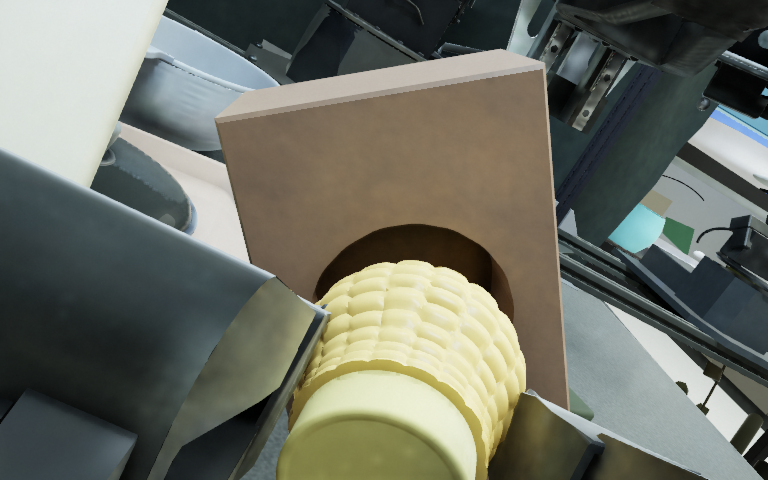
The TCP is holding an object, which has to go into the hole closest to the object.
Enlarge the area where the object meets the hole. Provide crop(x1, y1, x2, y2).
crop(200, 90, 590, 480)
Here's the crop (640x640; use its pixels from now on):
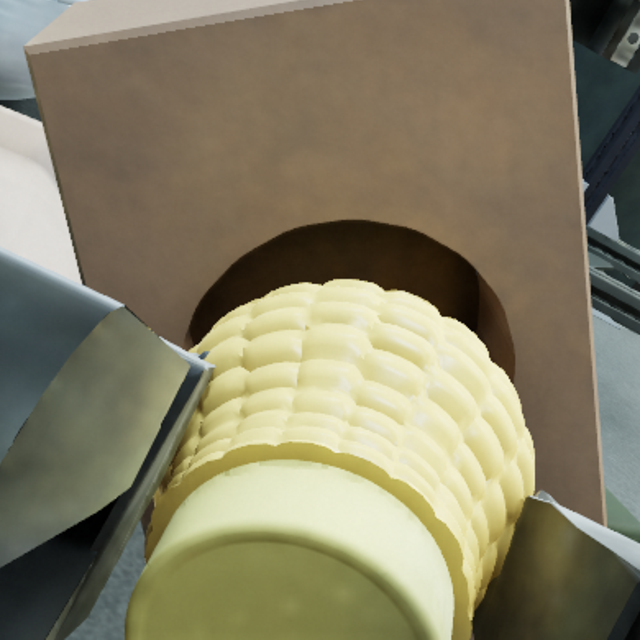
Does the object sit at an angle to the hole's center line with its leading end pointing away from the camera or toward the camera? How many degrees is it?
Away, 3°
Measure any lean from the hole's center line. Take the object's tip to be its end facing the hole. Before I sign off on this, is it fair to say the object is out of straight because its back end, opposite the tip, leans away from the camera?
No
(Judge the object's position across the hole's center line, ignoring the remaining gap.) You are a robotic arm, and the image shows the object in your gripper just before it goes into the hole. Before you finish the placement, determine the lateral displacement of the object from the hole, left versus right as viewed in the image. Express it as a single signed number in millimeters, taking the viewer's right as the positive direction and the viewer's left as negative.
-1.1 mm
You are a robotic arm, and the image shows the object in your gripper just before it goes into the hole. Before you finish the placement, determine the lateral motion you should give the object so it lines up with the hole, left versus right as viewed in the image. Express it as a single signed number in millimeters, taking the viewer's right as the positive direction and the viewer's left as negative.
+1.1 mm
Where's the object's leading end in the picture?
(348, 438)
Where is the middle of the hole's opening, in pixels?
(347, 380)
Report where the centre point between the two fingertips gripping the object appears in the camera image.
(345, 451)
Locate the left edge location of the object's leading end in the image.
(183, 449)
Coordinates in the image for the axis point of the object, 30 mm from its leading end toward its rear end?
(295, 615)
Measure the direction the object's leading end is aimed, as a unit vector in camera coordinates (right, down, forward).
[0.19, -0.33, 0.93]
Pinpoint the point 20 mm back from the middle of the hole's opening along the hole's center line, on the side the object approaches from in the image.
(364, 468)
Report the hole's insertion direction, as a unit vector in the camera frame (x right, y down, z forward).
[-0.05, -0.34, 0.94]
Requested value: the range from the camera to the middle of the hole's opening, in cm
13.2 cm
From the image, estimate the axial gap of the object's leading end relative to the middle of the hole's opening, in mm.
13.7 mm
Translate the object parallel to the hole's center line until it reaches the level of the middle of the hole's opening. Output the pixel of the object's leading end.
(339, 381)
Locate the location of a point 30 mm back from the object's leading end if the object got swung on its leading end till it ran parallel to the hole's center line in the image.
(380, 621)
